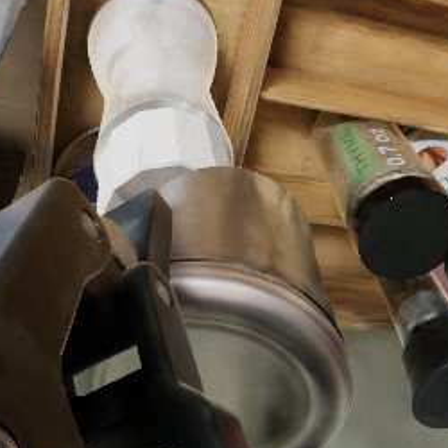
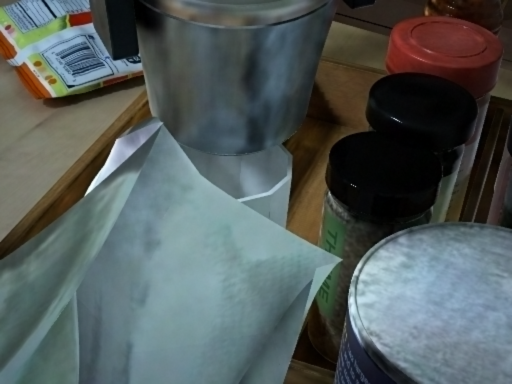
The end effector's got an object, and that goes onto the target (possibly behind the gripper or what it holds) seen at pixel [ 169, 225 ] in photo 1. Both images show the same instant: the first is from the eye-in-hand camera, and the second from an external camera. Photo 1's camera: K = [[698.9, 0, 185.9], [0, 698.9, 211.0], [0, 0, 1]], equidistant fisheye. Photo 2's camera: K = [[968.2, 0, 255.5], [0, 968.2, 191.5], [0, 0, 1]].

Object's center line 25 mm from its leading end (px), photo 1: [217, 297]
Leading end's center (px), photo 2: [228, 100]
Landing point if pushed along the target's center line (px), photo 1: [220, 218]

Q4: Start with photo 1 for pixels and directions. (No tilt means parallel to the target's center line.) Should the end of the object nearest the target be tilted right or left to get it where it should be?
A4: left

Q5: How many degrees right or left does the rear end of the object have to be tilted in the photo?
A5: 11° right.
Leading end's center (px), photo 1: [225, 240]
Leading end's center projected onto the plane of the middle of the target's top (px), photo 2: [226, 132]
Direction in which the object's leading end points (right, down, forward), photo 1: [0.12, -0.53, 0.84]
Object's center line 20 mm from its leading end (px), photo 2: [230, 49]
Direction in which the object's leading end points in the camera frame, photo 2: [-0.04, 0.68, 0.73]
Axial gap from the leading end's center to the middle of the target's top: 12 mm
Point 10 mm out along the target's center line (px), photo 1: [171, 244]
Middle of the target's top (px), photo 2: [222, 159]

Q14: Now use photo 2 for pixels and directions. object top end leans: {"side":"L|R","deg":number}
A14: {"side":"L","deg":2}

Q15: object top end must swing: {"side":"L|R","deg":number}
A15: {"side":"R","deg":2}
